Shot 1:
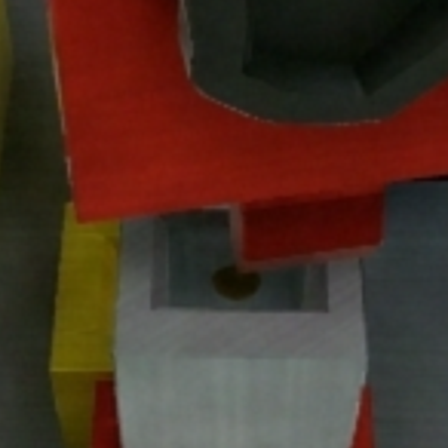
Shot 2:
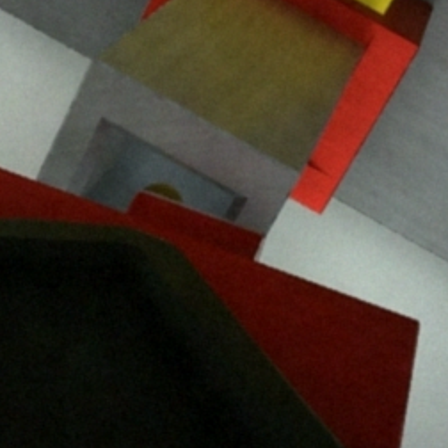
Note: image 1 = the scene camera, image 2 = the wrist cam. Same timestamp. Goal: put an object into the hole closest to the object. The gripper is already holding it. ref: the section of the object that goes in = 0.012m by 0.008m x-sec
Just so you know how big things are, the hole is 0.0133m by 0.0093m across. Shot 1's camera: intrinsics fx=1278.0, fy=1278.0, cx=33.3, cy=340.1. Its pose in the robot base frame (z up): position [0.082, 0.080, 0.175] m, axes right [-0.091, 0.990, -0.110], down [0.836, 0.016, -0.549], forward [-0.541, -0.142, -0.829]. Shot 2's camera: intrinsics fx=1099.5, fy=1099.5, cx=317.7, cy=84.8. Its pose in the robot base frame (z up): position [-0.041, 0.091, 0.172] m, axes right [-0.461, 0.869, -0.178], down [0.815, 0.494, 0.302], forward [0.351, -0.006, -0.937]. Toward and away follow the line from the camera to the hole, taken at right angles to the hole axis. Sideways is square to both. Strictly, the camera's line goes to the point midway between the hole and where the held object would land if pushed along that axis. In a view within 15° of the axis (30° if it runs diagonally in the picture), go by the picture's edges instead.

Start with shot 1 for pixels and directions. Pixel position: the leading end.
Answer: (300, 248)
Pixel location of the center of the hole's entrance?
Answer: (238, 259)
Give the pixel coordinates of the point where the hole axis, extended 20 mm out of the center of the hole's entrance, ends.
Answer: (244, 104)
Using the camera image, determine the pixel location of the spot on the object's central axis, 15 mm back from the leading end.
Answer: (313, 133)
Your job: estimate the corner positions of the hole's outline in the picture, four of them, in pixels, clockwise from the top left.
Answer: (160, 213), (318, 214), (321, 307), (156, 305)
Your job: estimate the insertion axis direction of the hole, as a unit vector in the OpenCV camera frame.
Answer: [0.11, 0.55, 0.83]
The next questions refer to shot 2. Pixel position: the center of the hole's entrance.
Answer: (149, 205)
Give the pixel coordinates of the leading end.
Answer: (202, 230)
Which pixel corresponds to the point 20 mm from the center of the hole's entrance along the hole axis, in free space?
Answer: (67, 309)
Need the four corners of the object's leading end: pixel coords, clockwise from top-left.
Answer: (149, 183), (270, 227), (254, 276), (135, 232)
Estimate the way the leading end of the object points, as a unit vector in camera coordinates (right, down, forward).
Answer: [0.17, -0.30, 0.94]
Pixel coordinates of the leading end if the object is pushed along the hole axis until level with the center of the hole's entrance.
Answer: (203, 227)
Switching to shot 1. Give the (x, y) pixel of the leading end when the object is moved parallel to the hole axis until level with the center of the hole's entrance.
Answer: (300, 252)
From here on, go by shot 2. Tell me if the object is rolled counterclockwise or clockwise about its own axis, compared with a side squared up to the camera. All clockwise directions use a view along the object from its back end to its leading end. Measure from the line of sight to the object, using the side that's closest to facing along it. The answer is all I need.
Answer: counterclockwise
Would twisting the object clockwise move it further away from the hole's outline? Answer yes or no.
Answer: No
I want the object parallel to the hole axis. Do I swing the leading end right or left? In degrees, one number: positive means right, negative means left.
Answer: 0
